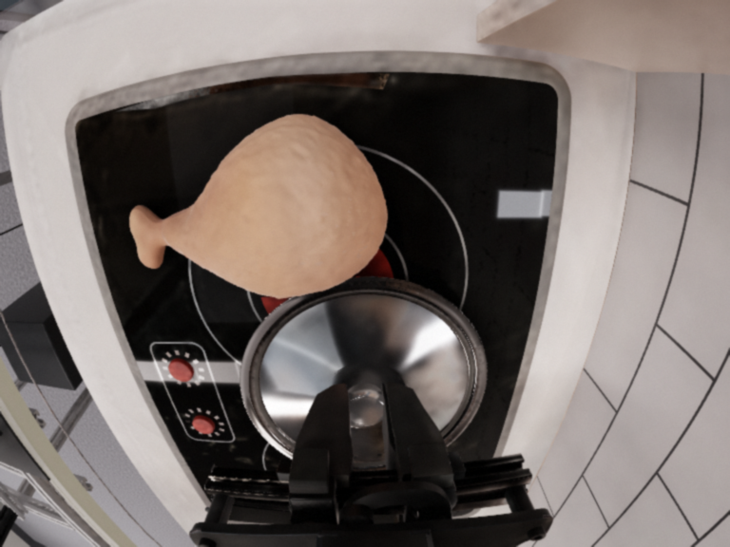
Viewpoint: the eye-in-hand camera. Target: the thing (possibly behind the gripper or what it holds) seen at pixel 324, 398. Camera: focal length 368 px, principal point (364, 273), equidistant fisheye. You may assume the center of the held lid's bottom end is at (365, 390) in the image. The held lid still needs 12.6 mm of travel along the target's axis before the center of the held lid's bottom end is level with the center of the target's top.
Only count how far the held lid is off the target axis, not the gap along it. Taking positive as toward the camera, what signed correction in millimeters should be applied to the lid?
-17.5 mm

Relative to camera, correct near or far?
Far

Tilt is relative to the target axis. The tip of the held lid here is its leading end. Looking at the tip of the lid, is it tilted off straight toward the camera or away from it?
Away

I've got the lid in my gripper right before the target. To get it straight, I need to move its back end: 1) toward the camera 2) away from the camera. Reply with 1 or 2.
2

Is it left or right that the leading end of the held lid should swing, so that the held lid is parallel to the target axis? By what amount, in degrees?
Right, 1°

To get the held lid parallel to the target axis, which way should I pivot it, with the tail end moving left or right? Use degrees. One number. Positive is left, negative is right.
1

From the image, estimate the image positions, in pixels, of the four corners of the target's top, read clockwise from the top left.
(72, 121), (559, 84), (472, 514), (221, 519)

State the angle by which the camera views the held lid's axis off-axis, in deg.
37°

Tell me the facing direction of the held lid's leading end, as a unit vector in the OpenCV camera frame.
[-0.05, -0.32, 0.94]

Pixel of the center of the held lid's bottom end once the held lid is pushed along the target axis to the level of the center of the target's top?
(364, 370)

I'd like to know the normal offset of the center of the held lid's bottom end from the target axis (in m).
0.0245 m
